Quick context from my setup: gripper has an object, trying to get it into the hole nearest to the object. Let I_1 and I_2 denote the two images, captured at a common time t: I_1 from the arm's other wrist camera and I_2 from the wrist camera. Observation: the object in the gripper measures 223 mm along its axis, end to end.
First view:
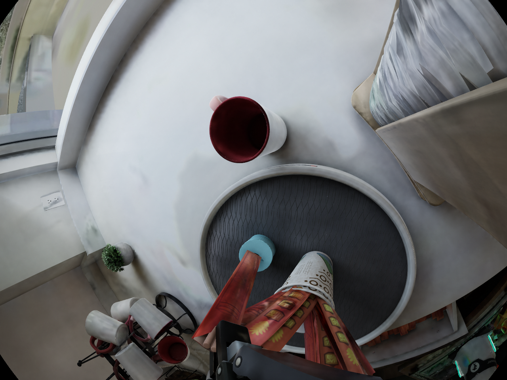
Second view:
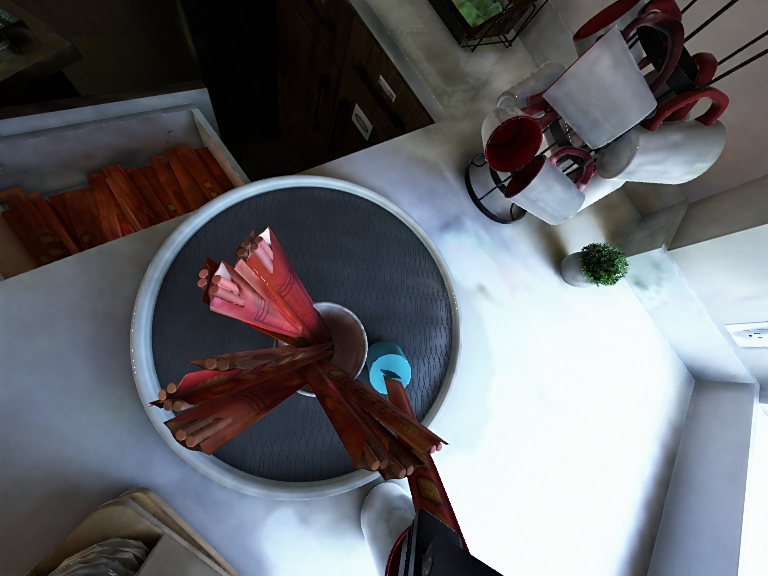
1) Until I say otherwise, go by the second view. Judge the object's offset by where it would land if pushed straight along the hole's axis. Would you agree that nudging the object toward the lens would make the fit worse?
No
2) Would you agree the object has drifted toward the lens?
No
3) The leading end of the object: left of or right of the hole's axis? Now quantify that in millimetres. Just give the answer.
Right, 0.2 mm
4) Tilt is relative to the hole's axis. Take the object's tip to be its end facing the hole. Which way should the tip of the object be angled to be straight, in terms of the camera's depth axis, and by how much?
Toward the camera, 5°
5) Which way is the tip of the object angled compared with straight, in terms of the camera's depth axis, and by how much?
Away from the camera, 5°
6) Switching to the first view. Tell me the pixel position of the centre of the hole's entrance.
(255, 256)
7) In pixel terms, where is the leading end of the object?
(254, 253)
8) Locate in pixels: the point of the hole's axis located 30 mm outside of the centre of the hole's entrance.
(252, 260)
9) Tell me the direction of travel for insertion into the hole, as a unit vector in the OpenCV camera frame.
[0.15, 0.11, 0.98]
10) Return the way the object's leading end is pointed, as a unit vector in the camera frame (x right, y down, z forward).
[0.12, 0.03, 0.99]
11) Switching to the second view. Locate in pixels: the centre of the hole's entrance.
(390, 374)
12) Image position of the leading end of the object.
(391, 378)
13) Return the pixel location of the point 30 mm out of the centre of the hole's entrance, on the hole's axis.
(394, 385)
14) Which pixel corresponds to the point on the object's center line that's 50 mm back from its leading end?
(397, 395)
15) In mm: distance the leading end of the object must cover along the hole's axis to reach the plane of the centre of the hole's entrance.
Hard to tell at this size: about 0 to 8 mm. A closer look would help.
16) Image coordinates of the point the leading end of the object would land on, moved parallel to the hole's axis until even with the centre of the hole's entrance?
(391, 377)
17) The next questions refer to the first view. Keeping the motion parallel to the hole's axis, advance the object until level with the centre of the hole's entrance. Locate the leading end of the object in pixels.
(254, 253)
